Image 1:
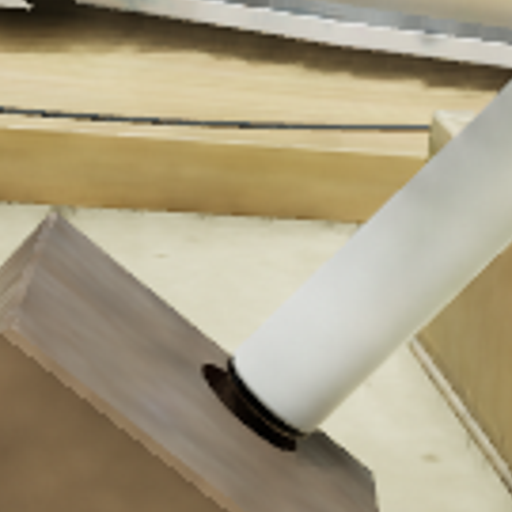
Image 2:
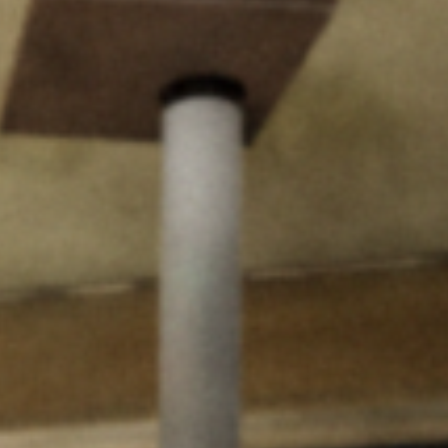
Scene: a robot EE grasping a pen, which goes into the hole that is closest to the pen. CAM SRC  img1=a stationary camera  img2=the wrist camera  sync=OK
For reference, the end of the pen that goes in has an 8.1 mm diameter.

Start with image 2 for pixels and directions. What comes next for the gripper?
Tilt the pen's tail end 2 deg towards the camera, pivoting on its leading end. Then guide it straight in.
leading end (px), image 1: [262, 403]
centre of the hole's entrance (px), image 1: [249, 407]
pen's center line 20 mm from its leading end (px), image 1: [458, 212]
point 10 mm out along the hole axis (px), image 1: [343, 309]
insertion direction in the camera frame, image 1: [-0.70, 0.70, 0.13]
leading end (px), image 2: [202, 103]
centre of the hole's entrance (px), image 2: [202, 93]
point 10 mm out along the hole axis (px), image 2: [202, 182]
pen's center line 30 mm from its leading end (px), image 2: [199, 380]
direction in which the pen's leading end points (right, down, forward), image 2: [0.04, -0.98, 0.19]
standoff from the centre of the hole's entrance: 1 mm
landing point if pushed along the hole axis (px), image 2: [201, 95]
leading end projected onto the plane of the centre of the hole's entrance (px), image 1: [254, 411]
